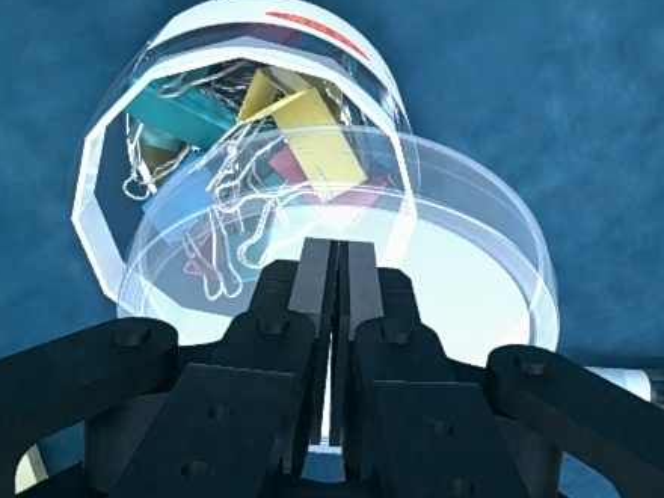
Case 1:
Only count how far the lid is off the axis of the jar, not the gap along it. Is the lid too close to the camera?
No.

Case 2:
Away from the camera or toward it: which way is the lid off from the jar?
away

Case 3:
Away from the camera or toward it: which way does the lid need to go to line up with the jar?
toward

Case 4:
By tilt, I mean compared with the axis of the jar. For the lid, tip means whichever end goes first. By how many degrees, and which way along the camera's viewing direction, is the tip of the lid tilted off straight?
19° toward the camera

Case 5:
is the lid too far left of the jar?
no

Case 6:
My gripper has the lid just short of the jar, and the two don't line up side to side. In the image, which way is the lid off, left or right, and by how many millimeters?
Right, 25 mm

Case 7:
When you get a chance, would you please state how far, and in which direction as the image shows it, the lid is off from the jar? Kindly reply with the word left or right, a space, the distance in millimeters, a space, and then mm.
right 25 mm

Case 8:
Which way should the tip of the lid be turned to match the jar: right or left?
Left

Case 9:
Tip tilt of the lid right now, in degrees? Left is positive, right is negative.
-4°
